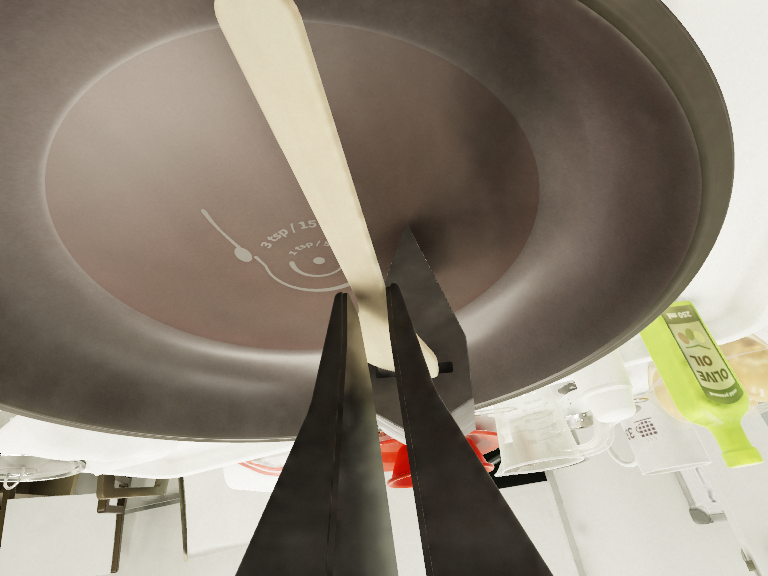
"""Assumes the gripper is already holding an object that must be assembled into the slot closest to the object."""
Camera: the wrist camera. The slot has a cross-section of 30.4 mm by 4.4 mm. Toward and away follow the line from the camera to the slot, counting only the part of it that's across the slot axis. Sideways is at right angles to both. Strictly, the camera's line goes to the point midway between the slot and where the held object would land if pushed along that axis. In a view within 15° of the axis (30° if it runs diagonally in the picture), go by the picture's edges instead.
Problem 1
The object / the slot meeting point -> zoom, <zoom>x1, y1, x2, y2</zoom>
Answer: <zoom>280, 170, 510, 400</zoom>
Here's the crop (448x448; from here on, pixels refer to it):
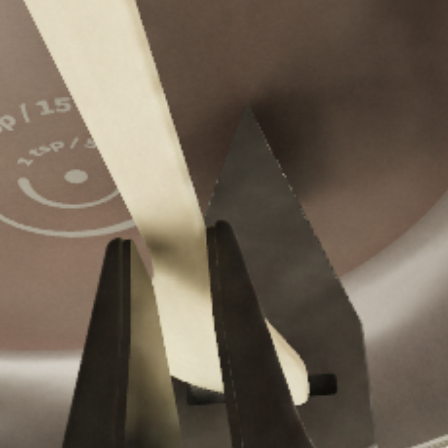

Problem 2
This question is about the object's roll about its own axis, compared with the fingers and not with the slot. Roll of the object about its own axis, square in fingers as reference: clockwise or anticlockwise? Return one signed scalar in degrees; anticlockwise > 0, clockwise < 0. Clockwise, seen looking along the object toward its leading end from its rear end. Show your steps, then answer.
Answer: Across its leading end, its midline runs from (188,379) to (289,403)
Square in the fingers, that would run from (186,398) to (290,383)
So it's rolled about 22° clockwise
So: -22

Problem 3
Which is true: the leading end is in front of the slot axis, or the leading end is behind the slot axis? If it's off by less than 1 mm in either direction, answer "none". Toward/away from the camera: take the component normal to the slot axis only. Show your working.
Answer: Leading end at (238,391), slot at (260,389)
Gap along the axis ≈ 8.7 mm
Pushed straight in, it lands at (245,406)
Its miss has a component of 8.7 px toward the viewer
Scale that way ≈ 4.8 px/mm
Offset = 8.7 / 4.8 = 1.8 mm
So: in front

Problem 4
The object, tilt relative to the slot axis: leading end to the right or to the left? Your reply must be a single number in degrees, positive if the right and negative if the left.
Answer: -1

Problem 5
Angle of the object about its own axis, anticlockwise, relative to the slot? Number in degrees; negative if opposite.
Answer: -17

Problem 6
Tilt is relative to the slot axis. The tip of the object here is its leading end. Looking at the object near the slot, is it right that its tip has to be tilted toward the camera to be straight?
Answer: Yes
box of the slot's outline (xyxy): [186, 372, 338, 405]
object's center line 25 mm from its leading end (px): (218,343)
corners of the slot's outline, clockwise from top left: (186,385), (336,372), (338,394), (186,405)
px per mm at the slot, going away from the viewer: 4.8
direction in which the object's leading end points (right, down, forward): [0.16, 0.48, 0.86]
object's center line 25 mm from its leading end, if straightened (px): (213,339)
